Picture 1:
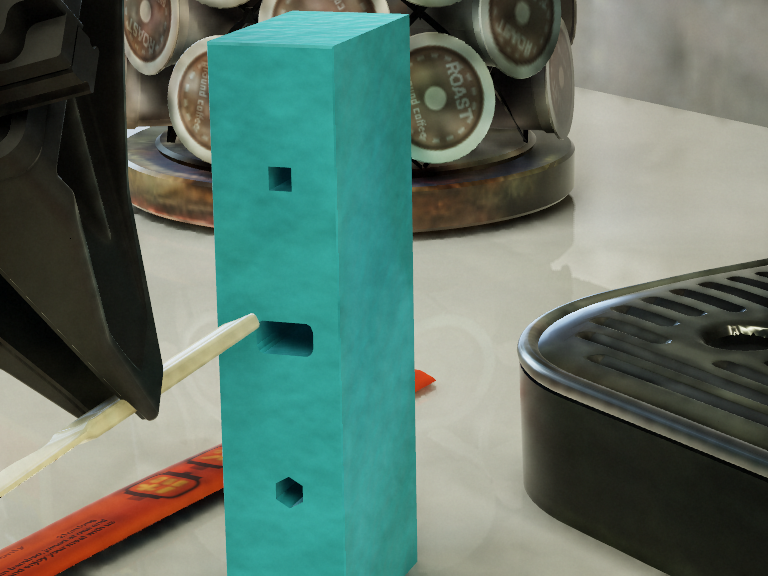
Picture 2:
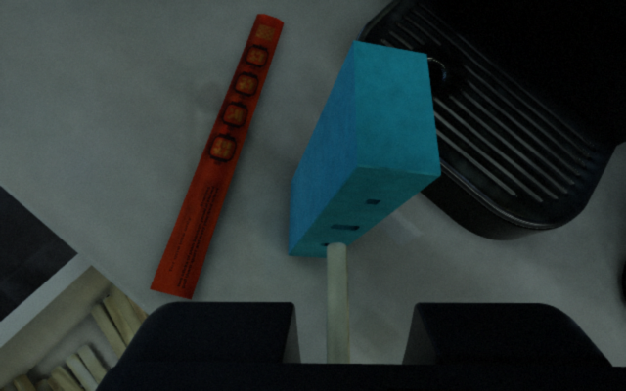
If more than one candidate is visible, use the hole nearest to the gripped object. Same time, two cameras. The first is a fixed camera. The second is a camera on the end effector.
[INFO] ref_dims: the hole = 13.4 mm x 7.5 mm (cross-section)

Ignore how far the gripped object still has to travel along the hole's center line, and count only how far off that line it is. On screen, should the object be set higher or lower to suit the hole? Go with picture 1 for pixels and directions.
lower
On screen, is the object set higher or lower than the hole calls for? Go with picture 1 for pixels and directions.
higher
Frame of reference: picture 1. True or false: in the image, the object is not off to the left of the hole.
False
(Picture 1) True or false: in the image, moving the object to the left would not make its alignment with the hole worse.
False
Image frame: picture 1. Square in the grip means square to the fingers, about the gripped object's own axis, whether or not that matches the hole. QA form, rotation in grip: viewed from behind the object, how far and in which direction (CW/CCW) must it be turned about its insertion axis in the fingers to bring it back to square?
8.9° CW
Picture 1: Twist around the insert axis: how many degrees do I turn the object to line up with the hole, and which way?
24.0°, clockwise
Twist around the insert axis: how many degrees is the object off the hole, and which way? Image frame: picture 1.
24.0°, counterclockwise
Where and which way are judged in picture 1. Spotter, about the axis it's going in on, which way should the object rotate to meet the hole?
Clockwise
